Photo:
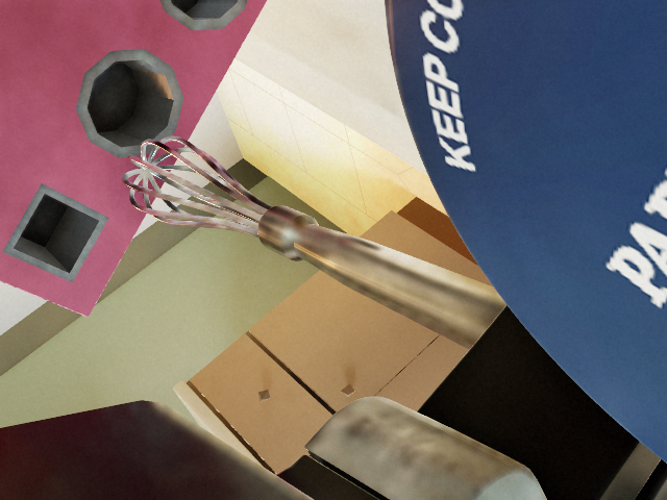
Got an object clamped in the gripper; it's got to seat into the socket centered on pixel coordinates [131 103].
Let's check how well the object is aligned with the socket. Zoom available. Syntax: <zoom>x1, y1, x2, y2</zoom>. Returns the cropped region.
<zoom>0, 10, 290, 300</zoom>
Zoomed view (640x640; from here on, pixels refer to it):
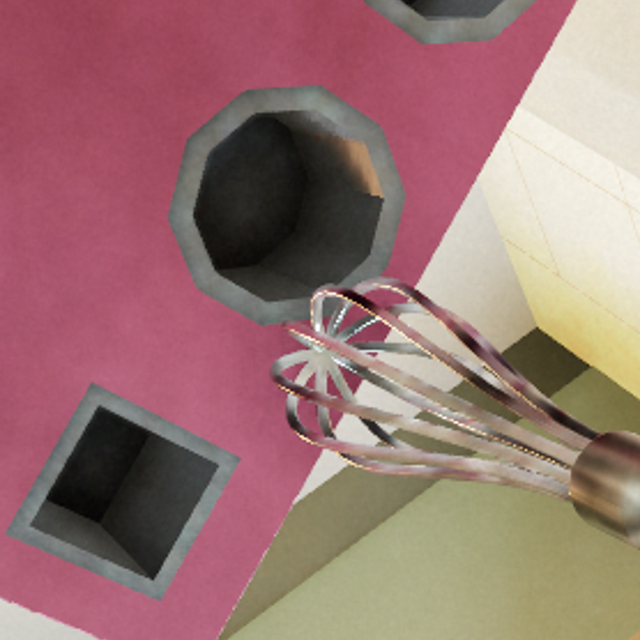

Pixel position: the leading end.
[323, 349]

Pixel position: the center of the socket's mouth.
[291, 206]

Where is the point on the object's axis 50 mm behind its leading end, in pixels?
[574, 463]

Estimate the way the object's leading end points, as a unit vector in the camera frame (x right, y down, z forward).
[-0.61, -0.27, 0.75]

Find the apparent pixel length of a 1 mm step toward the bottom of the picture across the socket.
8.9

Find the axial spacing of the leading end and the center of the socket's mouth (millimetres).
16 mm

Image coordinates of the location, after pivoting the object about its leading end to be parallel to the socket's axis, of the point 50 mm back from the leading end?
[531, 451]

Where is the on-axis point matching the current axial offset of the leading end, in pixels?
[340, 221]

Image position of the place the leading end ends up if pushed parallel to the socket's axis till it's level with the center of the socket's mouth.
[275, 326]

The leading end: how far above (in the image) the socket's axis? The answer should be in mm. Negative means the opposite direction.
-13

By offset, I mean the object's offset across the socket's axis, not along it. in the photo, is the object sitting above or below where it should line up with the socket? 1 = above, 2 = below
2

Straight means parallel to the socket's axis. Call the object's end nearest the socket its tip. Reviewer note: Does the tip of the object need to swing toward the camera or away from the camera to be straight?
The tip needs to swing 5° away from the camera.

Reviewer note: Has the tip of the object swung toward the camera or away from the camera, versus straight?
The tip has swung 5° toward the camera.
